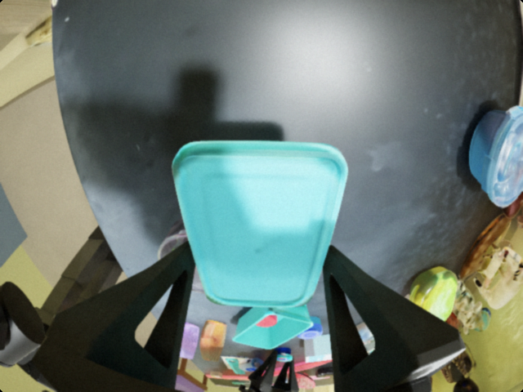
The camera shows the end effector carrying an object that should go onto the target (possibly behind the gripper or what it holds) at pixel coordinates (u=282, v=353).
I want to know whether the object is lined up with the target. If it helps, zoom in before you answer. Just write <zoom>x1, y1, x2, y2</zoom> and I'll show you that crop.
<zoom>220, 292, 320, 392</zoom>
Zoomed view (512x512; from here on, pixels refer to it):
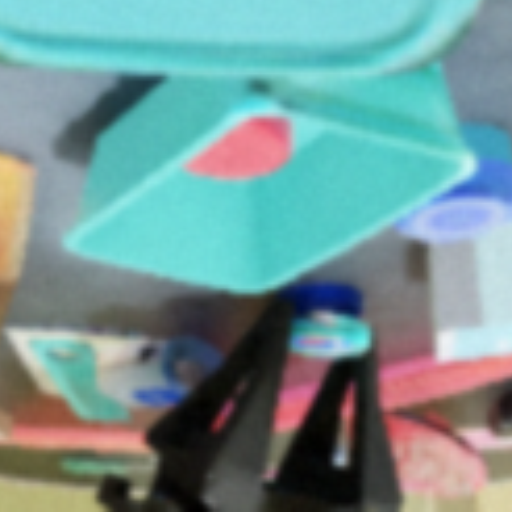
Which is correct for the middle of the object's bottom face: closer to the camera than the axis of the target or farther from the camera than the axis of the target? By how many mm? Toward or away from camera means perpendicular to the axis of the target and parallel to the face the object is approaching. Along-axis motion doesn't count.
Can't tell exactly from this view: somewhere between 16 mm closer and 6 mm farther. I'd look again from closer, or from another side.
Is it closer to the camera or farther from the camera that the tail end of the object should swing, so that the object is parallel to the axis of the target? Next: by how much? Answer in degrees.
3° farther
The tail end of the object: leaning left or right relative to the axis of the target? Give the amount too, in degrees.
8° left
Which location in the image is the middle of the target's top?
[319, 313]
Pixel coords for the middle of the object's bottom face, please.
[324, 329]
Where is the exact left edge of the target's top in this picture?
[274, 315]
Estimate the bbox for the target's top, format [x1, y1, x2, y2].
[274, 299, 365, 327]
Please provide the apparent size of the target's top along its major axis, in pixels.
91
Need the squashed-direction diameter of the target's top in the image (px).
27
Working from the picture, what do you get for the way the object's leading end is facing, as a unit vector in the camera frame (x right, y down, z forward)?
[0.18, -0.47, 0.86]
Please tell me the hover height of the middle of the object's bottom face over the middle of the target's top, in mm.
7
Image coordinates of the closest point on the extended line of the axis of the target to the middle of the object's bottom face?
[320, 330]
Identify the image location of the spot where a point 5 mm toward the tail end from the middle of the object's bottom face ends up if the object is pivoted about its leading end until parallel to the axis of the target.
[324, 341]
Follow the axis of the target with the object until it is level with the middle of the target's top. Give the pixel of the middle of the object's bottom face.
[323, 313]
